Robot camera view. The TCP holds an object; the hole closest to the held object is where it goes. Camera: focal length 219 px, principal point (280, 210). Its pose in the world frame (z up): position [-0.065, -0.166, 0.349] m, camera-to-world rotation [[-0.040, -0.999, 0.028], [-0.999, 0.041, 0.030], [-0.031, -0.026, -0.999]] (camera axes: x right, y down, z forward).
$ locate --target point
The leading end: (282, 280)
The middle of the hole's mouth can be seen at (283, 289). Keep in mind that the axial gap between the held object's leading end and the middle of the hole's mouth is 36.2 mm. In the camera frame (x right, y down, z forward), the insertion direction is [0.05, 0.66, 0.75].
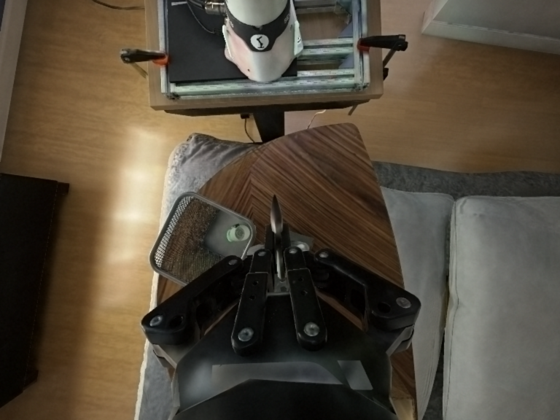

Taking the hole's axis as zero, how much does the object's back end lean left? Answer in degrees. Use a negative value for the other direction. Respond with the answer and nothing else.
0
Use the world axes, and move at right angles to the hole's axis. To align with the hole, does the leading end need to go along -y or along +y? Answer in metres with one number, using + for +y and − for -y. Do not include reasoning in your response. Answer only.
0.000
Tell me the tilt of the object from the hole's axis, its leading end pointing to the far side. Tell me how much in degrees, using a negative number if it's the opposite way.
1
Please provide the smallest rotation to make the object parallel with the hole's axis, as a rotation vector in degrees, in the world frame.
[0, 1, 0]
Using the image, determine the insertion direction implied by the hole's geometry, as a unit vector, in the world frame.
[-0.64, 0.00, -0.77]
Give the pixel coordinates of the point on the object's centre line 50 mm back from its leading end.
(280, 258)
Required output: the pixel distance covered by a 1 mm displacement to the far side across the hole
0.8
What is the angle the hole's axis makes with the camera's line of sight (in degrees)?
21 degrees
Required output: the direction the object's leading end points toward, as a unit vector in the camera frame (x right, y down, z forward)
[0.05, 0.65, 0.76]
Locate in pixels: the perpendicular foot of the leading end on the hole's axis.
(281, 277)
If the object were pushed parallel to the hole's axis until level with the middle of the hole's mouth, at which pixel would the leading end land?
(283, 292)
